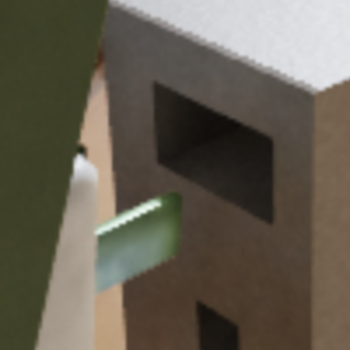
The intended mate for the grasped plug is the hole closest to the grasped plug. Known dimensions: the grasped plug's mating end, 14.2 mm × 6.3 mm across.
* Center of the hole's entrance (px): (211, 151)
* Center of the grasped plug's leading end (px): (128, 196)
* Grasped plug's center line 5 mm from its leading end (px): (89, 213)
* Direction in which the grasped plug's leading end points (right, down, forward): [0.77, -0.37, 0.52]
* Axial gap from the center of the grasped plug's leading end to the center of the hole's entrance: 8.0 mm
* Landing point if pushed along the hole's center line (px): (193, 166)

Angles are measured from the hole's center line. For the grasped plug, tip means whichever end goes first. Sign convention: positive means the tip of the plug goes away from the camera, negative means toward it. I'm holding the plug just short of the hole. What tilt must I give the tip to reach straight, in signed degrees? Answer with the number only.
-8

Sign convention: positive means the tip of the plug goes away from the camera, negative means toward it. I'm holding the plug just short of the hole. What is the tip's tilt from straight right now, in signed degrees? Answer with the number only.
8

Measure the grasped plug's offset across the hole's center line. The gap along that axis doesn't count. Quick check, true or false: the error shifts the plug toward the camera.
False

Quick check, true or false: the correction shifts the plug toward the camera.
True

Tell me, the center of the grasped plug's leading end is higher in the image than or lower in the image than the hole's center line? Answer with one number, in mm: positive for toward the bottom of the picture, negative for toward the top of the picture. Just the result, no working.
0.6

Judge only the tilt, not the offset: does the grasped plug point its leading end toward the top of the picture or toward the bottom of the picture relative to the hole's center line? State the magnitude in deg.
0 degrees

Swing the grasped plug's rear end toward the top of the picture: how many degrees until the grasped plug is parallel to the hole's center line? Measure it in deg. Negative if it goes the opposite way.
0

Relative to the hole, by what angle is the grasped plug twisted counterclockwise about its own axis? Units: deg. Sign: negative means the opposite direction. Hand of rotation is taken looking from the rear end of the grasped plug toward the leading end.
-3
